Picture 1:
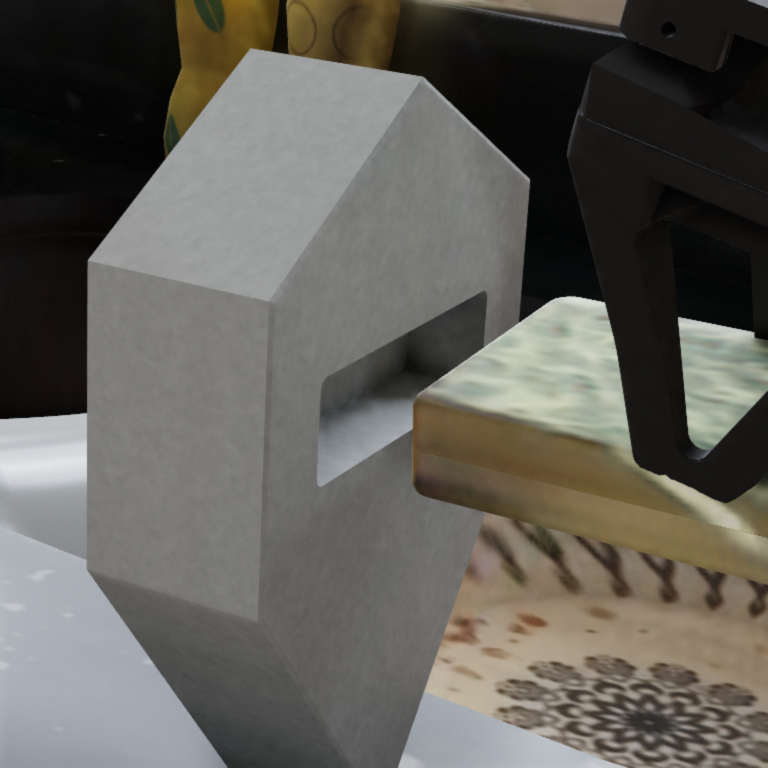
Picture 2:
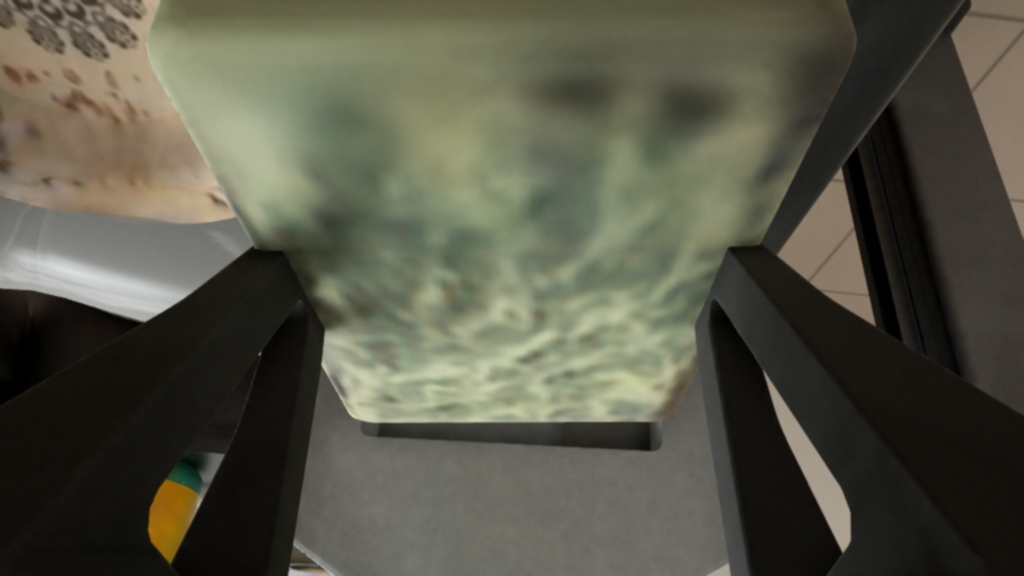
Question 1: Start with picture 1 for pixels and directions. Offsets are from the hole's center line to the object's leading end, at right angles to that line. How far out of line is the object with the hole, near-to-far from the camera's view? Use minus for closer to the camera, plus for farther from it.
-2.0 mm

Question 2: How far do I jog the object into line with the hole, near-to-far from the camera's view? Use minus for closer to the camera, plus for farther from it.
+2.0 mm

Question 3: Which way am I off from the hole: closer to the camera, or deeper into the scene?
Closer to the camera.

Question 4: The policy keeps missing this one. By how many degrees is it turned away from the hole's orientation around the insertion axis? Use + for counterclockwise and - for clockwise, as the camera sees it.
3°

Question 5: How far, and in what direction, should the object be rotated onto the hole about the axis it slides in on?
3 degrees clockwise

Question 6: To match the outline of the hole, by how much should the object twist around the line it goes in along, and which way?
Clockwise, 3°.

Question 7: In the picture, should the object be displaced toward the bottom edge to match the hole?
Yes

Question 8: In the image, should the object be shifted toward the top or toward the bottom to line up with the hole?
Toward the bottom
